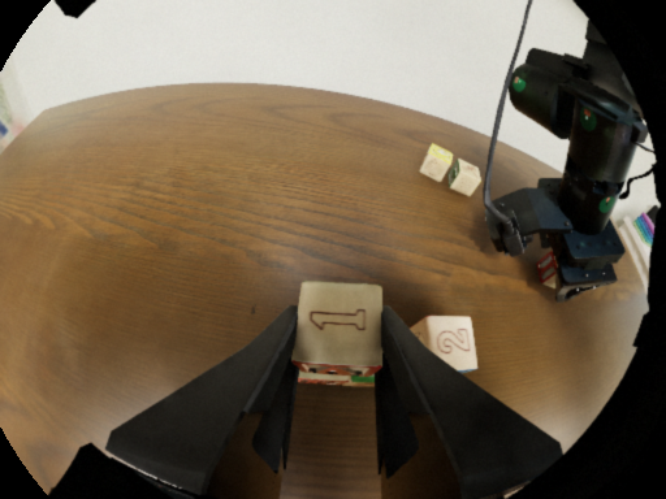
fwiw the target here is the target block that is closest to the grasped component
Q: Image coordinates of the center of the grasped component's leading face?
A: [338, 342]
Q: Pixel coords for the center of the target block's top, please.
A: [324, 353]
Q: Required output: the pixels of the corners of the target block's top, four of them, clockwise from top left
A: [299, 324], [350, 329], [349, 381], [295, 378]
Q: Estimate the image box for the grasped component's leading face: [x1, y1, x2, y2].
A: [301, 308, 371, 376]
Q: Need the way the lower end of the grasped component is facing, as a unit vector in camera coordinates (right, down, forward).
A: [0.00, 0.55, 0.83]
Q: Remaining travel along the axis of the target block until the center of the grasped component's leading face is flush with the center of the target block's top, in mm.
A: Unclear from nearly end-on: about 18 to 34 mm. A side view would settle it.
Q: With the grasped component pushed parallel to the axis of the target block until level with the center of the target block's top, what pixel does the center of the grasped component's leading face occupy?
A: [328, 354]
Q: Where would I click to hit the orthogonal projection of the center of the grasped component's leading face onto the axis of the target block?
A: [333, 341]
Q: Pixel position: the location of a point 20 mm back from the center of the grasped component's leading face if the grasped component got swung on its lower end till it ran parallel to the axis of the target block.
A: [348, 330]
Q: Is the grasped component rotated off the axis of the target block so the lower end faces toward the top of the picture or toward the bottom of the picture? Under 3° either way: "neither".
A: neither
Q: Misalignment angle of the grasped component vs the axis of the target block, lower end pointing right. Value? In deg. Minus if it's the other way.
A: +10
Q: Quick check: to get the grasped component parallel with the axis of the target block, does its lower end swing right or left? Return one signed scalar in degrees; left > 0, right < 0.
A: +10
